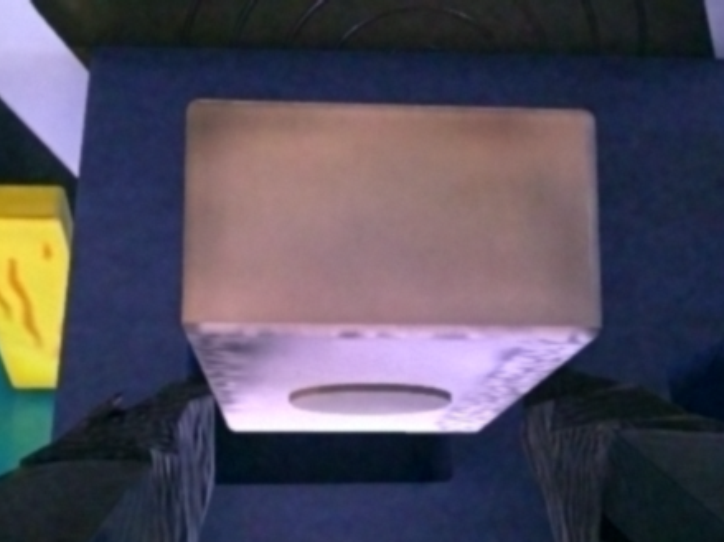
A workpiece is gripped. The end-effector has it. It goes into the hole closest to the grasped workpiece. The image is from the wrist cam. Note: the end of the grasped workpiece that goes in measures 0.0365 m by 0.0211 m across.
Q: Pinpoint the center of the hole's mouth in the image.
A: (317, 409)

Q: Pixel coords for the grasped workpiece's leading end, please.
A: (355, 360)

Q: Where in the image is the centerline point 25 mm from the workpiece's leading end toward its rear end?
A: (365, 325)

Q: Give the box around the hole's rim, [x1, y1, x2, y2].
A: [181, 338, 453, 485]

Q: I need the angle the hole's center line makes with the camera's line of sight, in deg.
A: 29

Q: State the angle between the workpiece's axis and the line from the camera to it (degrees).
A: 11

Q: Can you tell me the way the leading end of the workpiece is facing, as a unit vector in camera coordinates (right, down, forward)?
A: [-0.08, 0.15, 0.99]

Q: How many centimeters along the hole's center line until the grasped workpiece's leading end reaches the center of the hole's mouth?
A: 1.78 cm

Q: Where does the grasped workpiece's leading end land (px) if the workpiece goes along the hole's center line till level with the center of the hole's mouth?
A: (350, 419)

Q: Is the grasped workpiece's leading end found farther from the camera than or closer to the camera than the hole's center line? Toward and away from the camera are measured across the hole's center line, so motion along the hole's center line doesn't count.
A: Closer

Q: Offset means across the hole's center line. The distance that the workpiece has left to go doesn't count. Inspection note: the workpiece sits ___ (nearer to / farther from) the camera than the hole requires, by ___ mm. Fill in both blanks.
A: Nearer to, 1.5 mm

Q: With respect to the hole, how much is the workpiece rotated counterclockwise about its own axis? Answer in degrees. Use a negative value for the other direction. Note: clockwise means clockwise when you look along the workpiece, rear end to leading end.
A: -1

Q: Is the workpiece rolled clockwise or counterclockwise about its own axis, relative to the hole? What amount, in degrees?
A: 1° clockwise

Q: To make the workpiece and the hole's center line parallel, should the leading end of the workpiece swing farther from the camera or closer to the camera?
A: Closer

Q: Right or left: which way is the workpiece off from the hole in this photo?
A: It's off to the right.

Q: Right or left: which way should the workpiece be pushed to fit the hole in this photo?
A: It should be pushed to the left.

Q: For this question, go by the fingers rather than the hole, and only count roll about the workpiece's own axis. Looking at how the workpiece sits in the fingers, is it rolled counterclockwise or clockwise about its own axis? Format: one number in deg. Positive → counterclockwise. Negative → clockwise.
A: -1

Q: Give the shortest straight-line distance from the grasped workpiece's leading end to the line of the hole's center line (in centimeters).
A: 0.55
